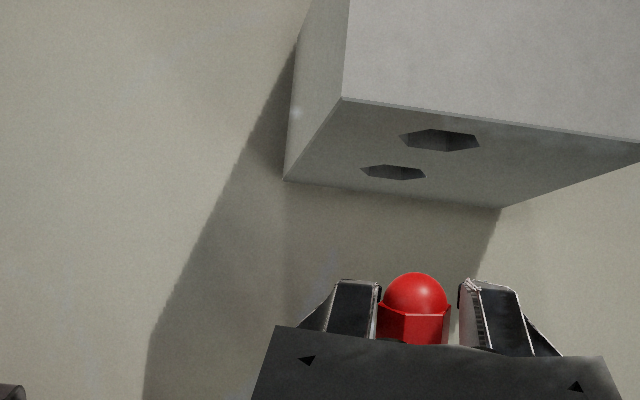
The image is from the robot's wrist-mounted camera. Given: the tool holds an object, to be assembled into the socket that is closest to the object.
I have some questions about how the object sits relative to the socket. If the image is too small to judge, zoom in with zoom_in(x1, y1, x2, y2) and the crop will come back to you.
zoom_in(220, 0, 580, 360)
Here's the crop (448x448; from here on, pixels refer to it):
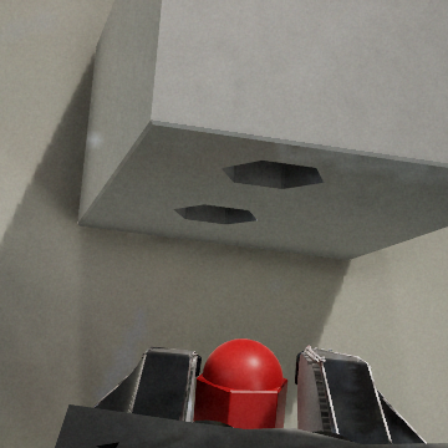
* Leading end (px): [245, 340]
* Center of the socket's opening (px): [273, 175]
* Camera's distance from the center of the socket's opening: 16.8 cm
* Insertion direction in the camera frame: [0.09, -0.98, 0.17]
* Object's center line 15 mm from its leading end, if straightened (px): [239, 430]
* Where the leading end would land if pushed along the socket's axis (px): [258, 166]
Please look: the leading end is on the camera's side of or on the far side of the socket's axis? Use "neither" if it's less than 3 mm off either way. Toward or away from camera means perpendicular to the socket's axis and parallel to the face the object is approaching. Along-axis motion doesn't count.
Camera's side
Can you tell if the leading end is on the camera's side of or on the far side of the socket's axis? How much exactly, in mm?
Camera's side, 5.7 mm
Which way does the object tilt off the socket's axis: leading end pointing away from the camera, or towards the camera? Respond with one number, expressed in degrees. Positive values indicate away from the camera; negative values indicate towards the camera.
-19
